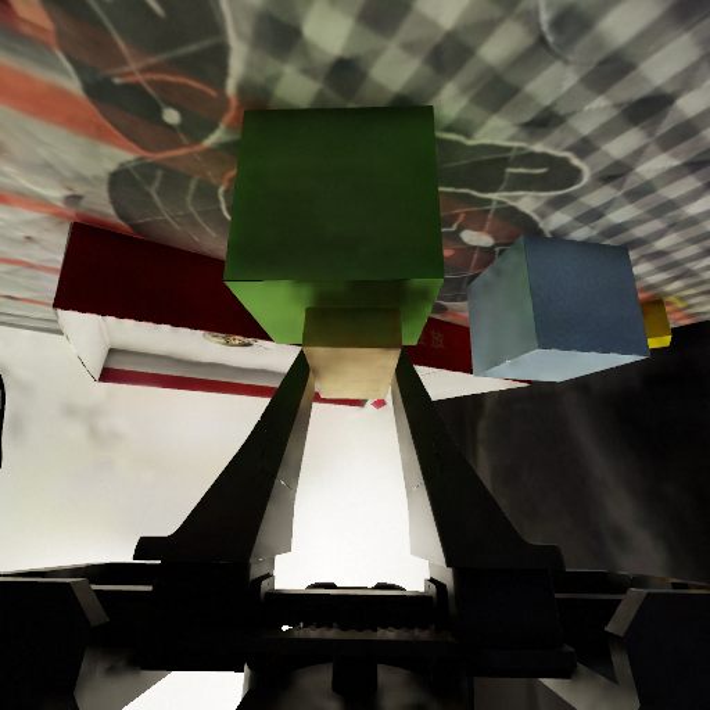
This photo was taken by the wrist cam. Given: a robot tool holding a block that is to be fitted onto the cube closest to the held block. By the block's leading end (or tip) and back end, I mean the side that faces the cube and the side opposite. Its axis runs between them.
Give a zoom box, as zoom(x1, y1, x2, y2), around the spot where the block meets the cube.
zoom(110, 130, 540, 560)
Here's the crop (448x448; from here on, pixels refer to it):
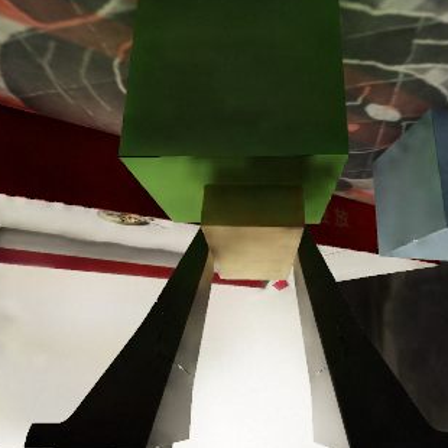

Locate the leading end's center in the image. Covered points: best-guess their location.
(254, 223)

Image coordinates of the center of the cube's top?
(240, 197)

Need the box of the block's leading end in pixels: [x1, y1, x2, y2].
[202, 182, 304, 250]

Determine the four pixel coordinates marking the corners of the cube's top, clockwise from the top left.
(116, 156), (351, 155), (320, 224), (173, 223)

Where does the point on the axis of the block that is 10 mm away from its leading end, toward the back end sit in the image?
(253, 248)

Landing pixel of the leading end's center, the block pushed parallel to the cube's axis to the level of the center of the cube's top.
(254, 212)

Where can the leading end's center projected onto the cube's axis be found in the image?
(240, 210)

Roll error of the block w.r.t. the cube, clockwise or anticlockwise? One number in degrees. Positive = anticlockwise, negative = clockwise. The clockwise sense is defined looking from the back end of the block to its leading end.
-2

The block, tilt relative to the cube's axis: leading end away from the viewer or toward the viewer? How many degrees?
Away, 5°

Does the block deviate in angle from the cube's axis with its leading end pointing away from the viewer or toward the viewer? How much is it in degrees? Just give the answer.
Away, 5°

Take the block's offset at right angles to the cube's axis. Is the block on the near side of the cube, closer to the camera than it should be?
No

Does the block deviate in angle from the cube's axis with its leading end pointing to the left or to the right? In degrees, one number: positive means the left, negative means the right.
0
